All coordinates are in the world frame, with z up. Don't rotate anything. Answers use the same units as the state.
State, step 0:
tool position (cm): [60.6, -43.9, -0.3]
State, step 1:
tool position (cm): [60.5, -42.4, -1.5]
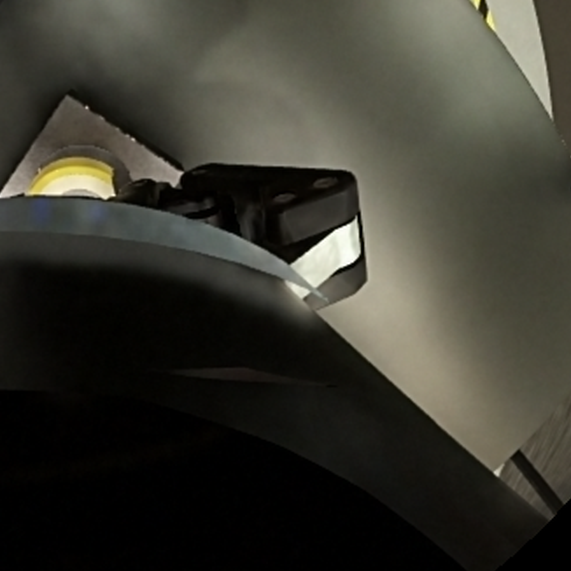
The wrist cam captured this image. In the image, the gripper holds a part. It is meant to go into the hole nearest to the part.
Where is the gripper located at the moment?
[60.5, -42.4, -1.5]
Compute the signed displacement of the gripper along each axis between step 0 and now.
[-0.1, 1.5, -1.2]
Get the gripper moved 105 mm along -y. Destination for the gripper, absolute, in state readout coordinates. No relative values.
[60.5, -52.9, -1.5]
